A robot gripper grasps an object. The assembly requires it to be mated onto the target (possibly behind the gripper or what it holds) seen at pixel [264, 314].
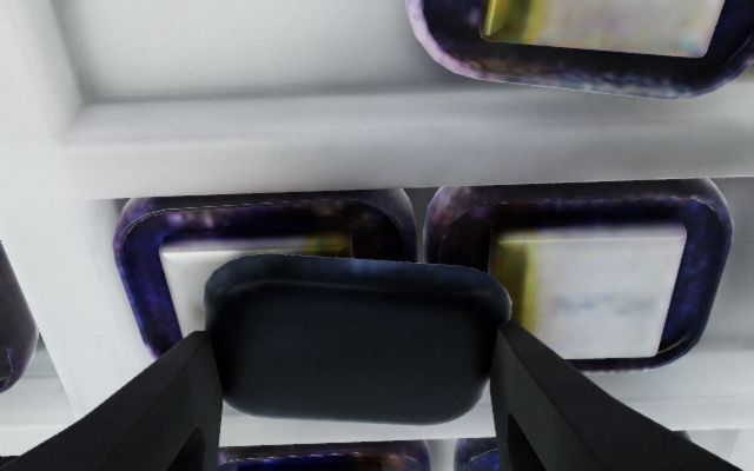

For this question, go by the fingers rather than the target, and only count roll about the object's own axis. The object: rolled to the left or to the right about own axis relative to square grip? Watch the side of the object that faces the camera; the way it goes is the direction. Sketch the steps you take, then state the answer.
Across its leading end, its midline runs from (205, 335) to (497, 352)
Square in the fingers, that would run from (207, 347) to (500, 340)
So it's rolled about 7° to the right
Answer: right
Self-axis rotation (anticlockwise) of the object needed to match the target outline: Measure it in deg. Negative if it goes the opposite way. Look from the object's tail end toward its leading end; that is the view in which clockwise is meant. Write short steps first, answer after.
Across its leading end, its midline runs from (205, 335) to (497, 352)
Matched to the target, that would run from (208, 350) to (500, 337)
So it's rolled about 9° clockwise
Answer: +9
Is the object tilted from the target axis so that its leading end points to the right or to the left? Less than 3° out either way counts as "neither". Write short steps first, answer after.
Leading end at (353, 344)
10 mm back along its center line: (353, 397)
If it were straight, that would be at (352, 392)
The difference has a component of 1.4 px to the right
At about 6.74 px/mm, that's 1.4 / 6.74 = 0.2 mm
Its tail end leans asin(0.2 / 10) = 1° that way, so its leading end points to the left
Answer: neither
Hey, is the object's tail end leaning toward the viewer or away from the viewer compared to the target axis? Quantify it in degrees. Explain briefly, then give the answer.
Leading end at (353, 344)
10 mm back along its center line: (353, 397)
If it were straight, that would be at (352, 392)
The difference has a component of 5.8 px away from the viewer
At about 4.64 px/mm, that's 5.8 / 4.64 = 1.2 mm
Its tail end leans asin(1.2 / 10) = 7° that way, so its leading end points toward the viewer
Answer: 7° away
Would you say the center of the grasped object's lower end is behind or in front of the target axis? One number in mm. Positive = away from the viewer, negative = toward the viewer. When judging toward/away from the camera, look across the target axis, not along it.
+1.5
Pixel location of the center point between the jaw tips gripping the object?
(354, 356)
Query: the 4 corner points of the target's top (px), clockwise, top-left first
(154, 251), (350, 242), (361, 369), (190, 376)
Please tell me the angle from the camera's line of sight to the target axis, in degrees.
43
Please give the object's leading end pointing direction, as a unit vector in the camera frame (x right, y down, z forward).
[-0.01, -0.69, 0.73]
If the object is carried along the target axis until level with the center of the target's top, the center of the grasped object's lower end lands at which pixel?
(354, 328)
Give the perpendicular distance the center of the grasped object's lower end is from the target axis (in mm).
14.6
